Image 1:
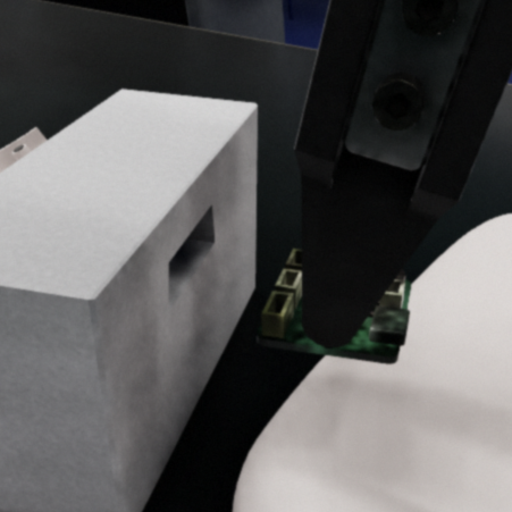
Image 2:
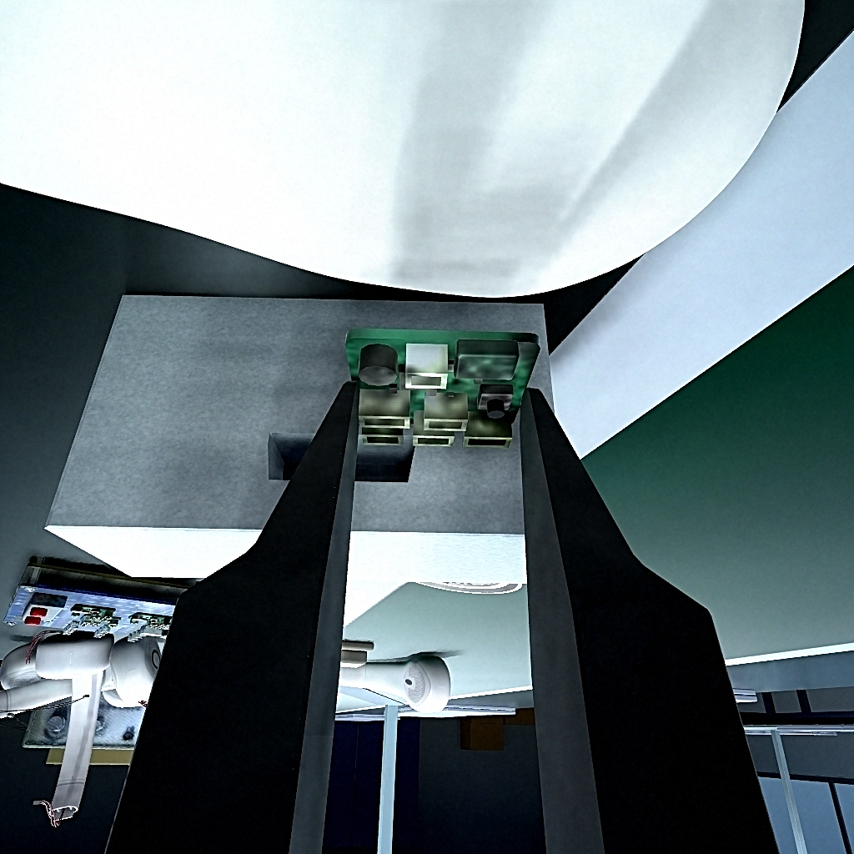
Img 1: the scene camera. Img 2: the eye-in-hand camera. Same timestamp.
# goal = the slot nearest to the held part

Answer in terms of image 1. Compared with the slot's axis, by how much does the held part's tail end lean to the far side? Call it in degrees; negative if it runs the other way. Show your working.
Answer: If it were straight, the held part would be seen about 79° from end-on
It's seen about 77° from end-on
Its tail end leans 79 - 77 = 2° to the near side, so its leading end points to the far side
Answer: -2
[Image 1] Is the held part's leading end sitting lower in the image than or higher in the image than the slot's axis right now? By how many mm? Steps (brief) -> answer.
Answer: Leading end at (273, 291), slot at (192, 253)
Gap along the axis ≈ 20.9 mm
Pushed straight in, it lands at (159, 274)
Its miss has a component of 25.9 px toward the bottom of the picture
Scale that way ≈ 5.26 px/mm
Offset = 25.9 / 5.26 = 4.9 mm
Answer: 4.9 mm lower
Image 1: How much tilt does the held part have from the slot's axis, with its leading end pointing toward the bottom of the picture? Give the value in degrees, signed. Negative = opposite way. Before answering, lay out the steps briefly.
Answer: Leading end at (273, 291)
20 mm back along its center line: (388, 306)
If it were straight, that would be at (388, 309)
The difference has a component of 2.4 px toward the top of the picture
At about 5.95 px/mm, that's 2.4 / 5.95 = 0.4 mm
Its tail end leans asin(0.4 / 20) = 1° that way, so its leading end points toward the bottom of the picture
Answer: 1
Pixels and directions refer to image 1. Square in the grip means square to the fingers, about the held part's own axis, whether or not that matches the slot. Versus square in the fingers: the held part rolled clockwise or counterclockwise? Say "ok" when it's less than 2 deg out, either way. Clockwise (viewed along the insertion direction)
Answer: ok
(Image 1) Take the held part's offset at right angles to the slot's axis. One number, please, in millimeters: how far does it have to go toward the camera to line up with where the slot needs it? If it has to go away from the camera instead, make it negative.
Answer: -17.8 mm
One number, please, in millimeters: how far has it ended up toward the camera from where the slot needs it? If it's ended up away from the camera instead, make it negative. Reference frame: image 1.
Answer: +17.8 mm
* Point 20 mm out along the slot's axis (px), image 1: (289, 267)
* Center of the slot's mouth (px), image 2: (340, 457)
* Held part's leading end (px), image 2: (435, 432)
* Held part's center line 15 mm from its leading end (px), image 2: (440, 383)
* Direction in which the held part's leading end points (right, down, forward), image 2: [-0.03, 0.44, 0.90]
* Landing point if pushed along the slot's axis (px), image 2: (432, 483)
